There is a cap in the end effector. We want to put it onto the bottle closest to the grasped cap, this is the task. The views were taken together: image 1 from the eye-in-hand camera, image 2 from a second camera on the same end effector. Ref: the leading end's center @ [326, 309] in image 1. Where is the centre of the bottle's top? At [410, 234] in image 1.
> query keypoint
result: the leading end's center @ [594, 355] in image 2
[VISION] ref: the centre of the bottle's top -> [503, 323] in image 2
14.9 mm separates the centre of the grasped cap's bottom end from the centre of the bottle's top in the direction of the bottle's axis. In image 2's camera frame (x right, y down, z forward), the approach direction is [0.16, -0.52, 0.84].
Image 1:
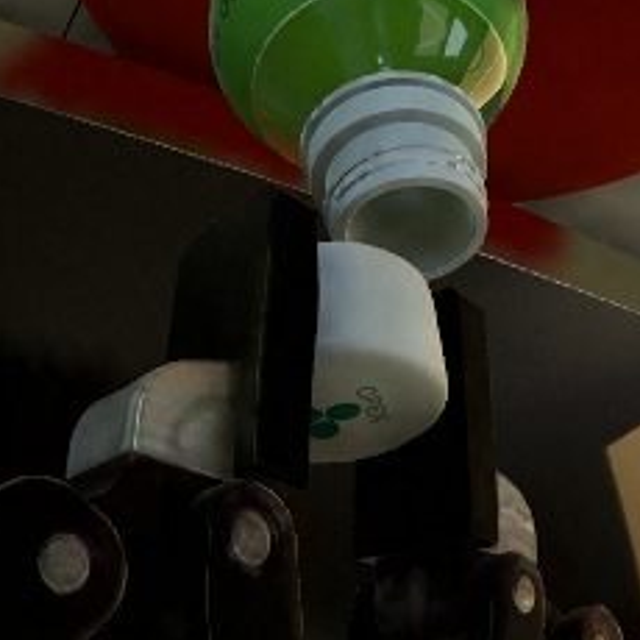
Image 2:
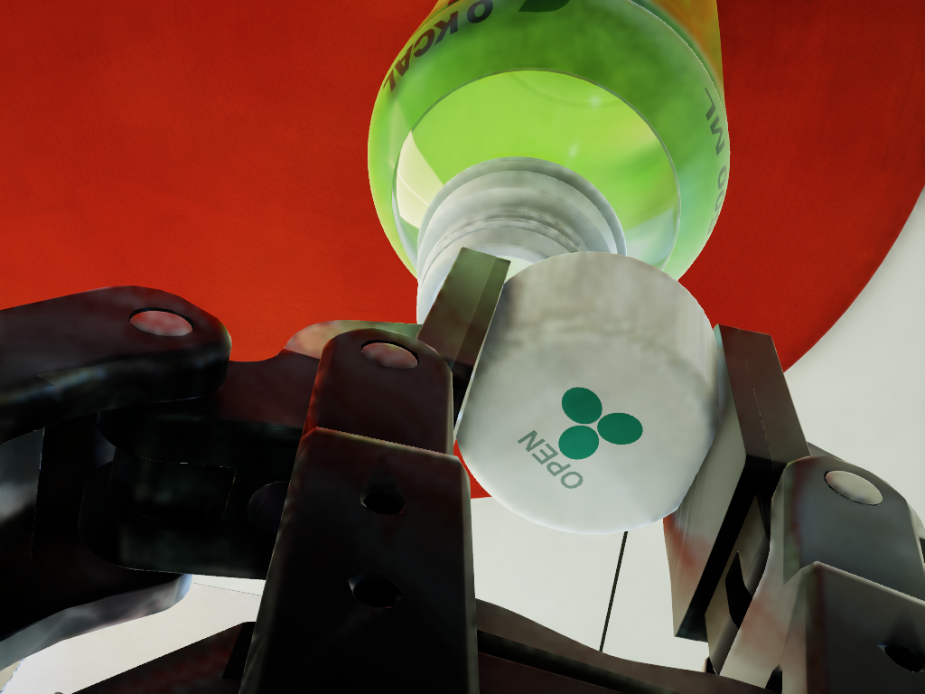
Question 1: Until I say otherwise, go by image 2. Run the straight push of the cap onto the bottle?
Not yet. Move the cap 12.5 mm left and 7.1 mm away from the camera. Then guide it straight on.
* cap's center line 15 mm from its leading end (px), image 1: [335, 398]
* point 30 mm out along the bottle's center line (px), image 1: [441, 397]
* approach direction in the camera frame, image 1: [-0.08, -0.80, 0.59]
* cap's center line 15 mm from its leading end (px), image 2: [584, 425]
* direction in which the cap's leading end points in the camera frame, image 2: [0.17, -0.53, 0.83]
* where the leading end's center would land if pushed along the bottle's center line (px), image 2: [601, 296]
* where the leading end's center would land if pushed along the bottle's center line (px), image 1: [319, 233]
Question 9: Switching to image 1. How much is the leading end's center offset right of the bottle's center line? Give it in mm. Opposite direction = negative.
-14.0
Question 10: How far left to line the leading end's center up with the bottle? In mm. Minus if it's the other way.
-14.0
